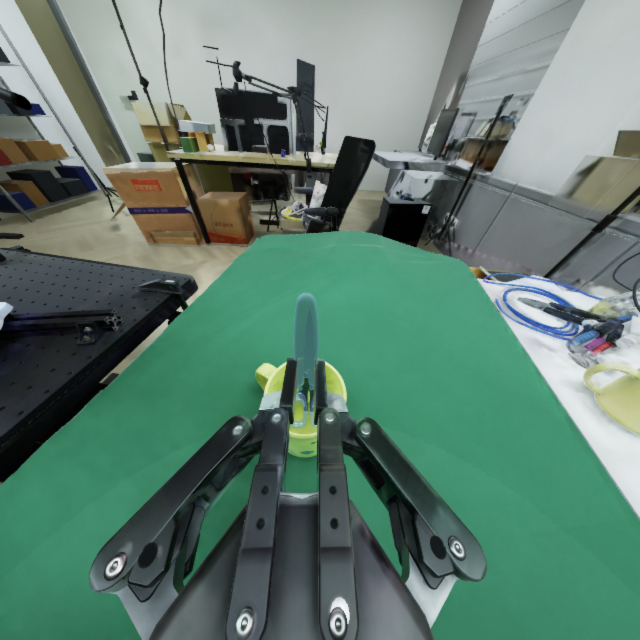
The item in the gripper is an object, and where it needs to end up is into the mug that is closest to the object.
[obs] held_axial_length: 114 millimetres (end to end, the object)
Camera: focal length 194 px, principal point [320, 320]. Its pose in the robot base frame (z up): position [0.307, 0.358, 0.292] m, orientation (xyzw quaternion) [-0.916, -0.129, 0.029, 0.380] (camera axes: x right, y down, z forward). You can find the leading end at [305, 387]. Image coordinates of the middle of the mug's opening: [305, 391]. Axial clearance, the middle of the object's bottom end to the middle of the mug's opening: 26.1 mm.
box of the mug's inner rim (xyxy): [266, 359, 343, 434]
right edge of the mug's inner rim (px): [343, 389]
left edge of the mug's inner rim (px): [266, 393]
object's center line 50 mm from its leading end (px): [306, 360]
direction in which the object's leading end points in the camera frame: [-0.06, 0.65, 0.76]
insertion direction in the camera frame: [-0.05, 0.70, 0.71]
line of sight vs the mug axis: 24°
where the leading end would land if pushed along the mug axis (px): [306, 399]
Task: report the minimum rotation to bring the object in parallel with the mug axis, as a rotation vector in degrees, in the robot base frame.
[-4, -2, 0]
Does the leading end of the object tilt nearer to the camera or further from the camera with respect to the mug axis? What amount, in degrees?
further, 4°
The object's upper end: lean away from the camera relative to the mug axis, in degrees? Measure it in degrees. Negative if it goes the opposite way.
-4
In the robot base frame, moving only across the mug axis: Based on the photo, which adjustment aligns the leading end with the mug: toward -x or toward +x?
-x
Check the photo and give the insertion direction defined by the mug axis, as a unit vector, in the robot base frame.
[0.00, 0.00, -1.00]
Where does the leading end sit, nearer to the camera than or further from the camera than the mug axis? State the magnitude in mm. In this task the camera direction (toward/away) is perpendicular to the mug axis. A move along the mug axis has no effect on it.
nearer, 8.1 mm
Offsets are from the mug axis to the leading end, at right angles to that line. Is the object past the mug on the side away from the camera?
No
